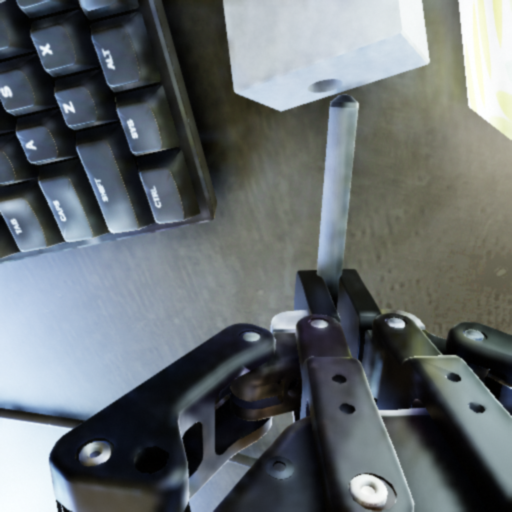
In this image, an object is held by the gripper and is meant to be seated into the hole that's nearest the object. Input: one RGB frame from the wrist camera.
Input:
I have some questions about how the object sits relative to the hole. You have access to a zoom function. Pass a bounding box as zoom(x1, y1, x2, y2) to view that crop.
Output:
zoom(280, 40, 420, 180)
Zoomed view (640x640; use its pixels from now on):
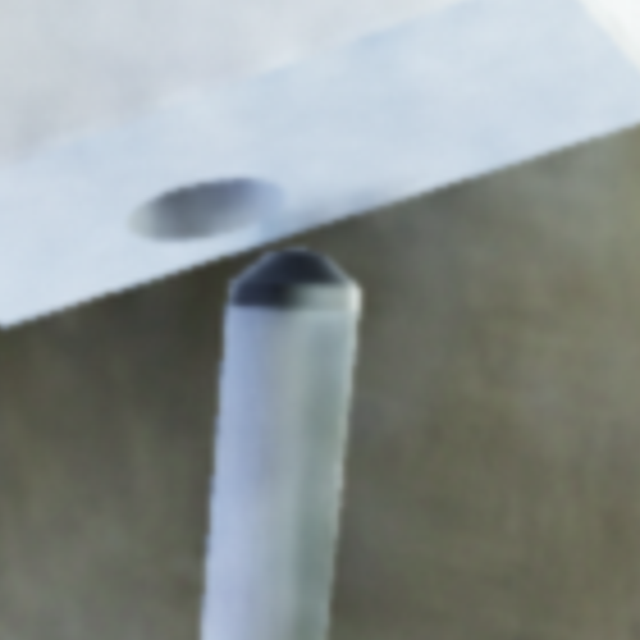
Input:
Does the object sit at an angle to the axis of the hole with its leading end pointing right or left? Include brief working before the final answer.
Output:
Leading end at [297, 247]
10 mm back along its center line: [283, 405]
If it were straight, that would be at [316, 399]
The difference has a component of 33.0 px left
At about 15.57 px/mm, that's 33.0 / 15.57 = 2.1 mm
Its back end leans asin(2.1 / 10) = 12° that way, so its leading end points right
Answer: Right
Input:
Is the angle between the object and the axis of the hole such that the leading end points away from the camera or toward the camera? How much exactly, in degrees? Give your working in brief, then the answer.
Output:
If it were straight, the object would be seen about 72° from end-on
It's seen about 91° from end-on
Its back end leans 91 - 72 = 19° away from the camera, so its leading end points toward the camera
Answer: Toward, 19 degrees
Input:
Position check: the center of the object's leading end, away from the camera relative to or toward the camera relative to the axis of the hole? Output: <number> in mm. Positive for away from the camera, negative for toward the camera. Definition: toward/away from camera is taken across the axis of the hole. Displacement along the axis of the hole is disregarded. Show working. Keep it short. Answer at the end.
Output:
Leading end at [297, 247], hole at [206, 211]
Gap along the axis ≈ 1.4 mm
Pushed straight in, it lands at [295, 225]
Its miss has a component of 31.0 px away from the camera
Scale that way ≈ 5.29 px/mm
Offset = 31.0 / 5.29 = 5.9 mm
Answer: 5.9
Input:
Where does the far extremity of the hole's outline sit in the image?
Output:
[211, 237]
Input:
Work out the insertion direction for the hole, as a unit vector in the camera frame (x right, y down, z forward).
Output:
[-0.12, -0.99, 0.02]
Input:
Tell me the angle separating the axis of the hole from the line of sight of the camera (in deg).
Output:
71 degrees
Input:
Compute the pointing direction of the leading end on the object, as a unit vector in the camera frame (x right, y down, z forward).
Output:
[0.03, -0.94, -0.34]
